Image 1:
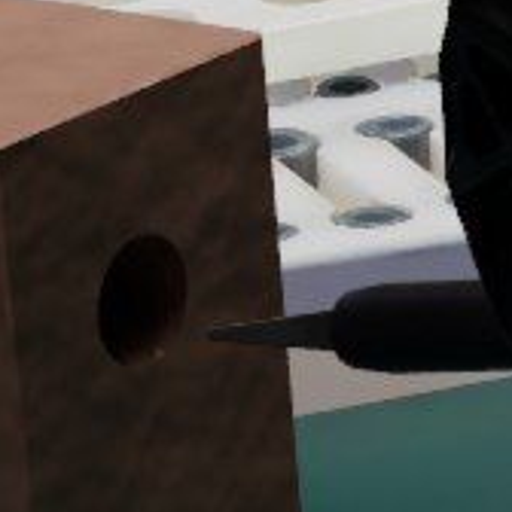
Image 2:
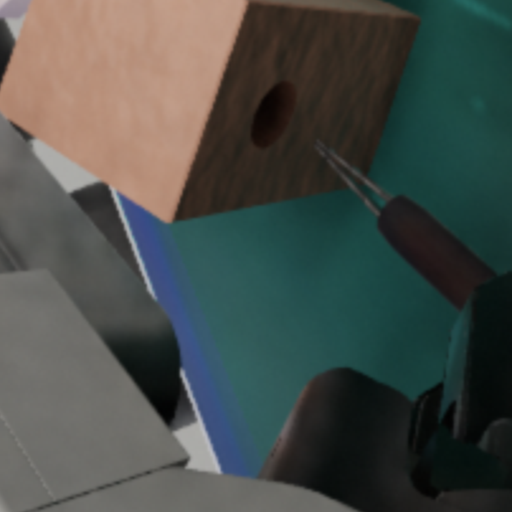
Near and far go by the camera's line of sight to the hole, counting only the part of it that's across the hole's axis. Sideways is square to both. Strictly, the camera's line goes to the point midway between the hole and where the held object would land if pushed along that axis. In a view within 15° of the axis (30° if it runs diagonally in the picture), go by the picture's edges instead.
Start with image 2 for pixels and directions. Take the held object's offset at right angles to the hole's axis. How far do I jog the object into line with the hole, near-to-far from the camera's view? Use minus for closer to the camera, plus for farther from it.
-1.9 mm
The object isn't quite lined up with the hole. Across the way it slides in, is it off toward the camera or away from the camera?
away
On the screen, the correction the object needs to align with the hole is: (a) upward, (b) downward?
(a) upward
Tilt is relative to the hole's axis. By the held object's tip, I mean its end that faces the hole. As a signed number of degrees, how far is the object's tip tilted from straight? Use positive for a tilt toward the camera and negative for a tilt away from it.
-10.6°
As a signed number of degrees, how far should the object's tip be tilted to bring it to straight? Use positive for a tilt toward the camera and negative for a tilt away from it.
+10.6°
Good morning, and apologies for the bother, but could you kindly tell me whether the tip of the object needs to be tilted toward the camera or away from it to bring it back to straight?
Toward
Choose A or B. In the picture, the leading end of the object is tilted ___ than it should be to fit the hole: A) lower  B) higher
B
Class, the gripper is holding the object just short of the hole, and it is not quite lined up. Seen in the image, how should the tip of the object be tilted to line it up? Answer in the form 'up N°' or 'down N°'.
down 11.3°
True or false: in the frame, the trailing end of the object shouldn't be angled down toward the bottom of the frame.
True
